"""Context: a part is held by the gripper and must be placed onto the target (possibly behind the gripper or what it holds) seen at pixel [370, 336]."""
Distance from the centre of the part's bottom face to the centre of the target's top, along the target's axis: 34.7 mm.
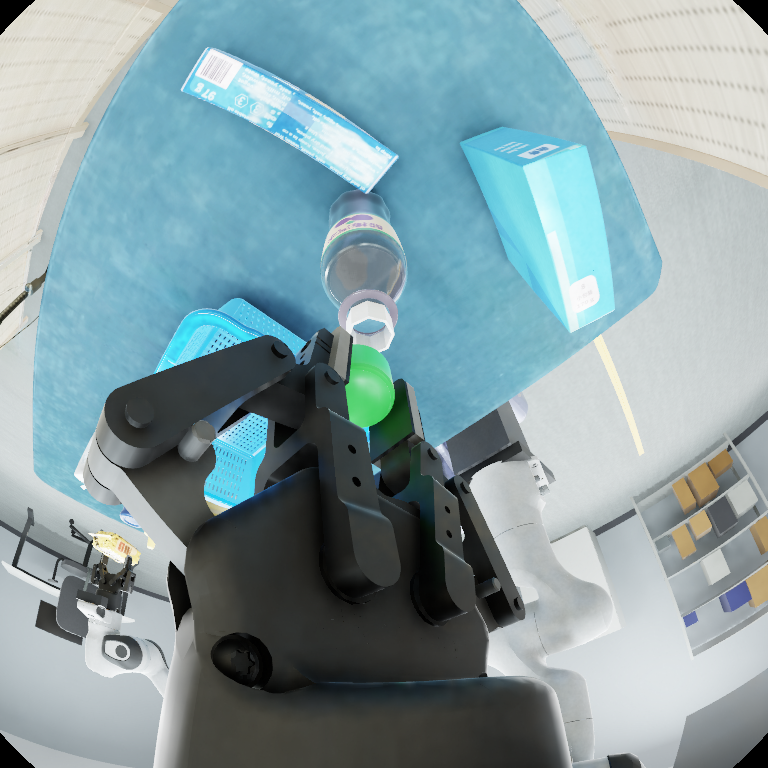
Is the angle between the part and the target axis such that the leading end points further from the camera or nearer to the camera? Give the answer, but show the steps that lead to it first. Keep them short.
If it were straight, the part would be seen about 41° from end-on
It's seen about 29° from end-on
Its rear end leans 41 - 29 = 12° nearer to the camera, so its leading end points further from the camera
So: Further
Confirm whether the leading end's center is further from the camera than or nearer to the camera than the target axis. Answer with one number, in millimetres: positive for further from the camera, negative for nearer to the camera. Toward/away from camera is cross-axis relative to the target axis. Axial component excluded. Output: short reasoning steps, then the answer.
Leading end at (355, 375), target at (370, 336)
Gap along the axis ≈ 34.7 mm
Pushed straight on, it lands at (354, 331)
Its miss has a component of 6.2 px nearer to the camera
Scale that way ≈ 1.58 px/mm
Offset = 6.2 / 1.58 = 3.9 mm
So: -3.9
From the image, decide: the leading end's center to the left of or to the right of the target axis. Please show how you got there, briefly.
Leading end at (355, 375), target at (370, 336)
Gap along the axis ≈ 34.7 mm
Pushed straight on, it lands at (354, 331)
Its miss has a component of 15.6 px to the left
Scale that way ≈ 1.93 px/mm
Offset = 15.6 / 1.93 = 8.1 mm
So: Left
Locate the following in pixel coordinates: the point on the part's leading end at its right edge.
(390, 373)
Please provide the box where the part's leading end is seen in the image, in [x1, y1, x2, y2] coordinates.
[321, 344, 390, 404]
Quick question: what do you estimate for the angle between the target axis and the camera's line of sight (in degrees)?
35°
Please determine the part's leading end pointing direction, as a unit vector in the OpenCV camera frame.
[-0.08, -0.51, 0.86]
